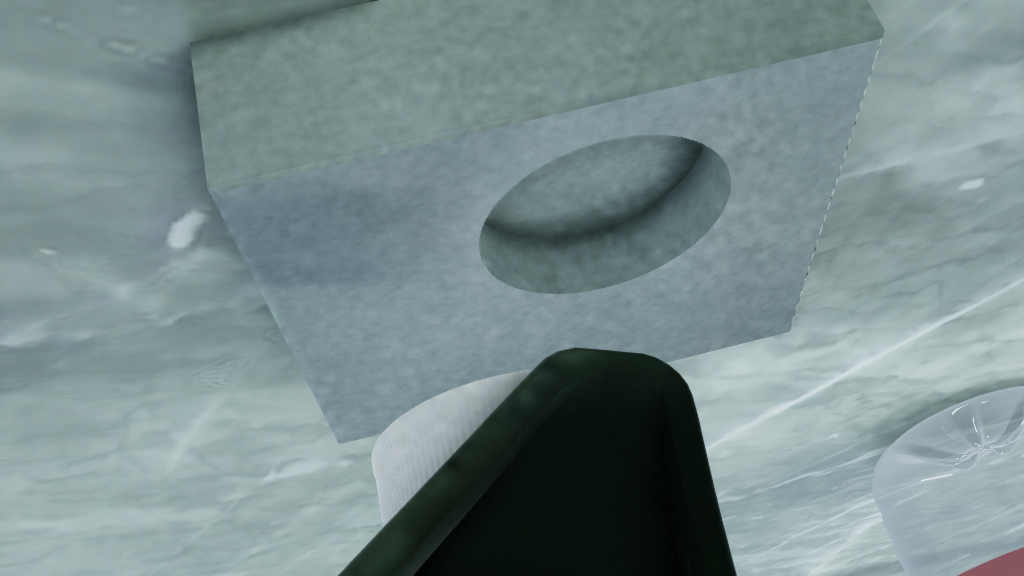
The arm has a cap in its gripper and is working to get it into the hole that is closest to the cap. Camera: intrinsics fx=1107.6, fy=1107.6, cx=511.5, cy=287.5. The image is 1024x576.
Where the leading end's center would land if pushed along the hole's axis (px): (461, 237)
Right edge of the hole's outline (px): (731, 182)
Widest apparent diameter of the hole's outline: 262 px
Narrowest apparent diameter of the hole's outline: 140 px
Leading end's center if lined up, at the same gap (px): (672, 411)
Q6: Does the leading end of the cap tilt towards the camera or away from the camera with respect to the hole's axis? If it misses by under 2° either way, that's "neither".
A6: neither
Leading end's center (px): (514, 436)
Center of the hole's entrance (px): (605, 221)
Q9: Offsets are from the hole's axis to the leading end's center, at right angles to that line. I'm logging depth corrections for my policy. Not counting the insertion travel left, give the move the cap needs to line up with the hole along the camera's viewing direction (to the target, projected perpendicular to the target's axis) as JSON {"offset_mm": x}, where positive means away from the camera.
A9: {"offset_mm": 6}
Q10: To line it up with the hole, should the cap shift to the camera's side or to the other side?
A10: the other side
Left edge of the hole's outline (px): (481, 259)
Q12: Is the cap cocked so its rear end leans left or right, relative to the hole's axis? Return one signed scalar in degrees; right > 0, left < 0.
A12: -2
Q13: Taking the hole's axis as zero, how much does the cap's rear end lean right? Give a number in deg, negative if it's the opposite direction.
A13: -2
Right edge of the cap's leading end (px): (652, 400)
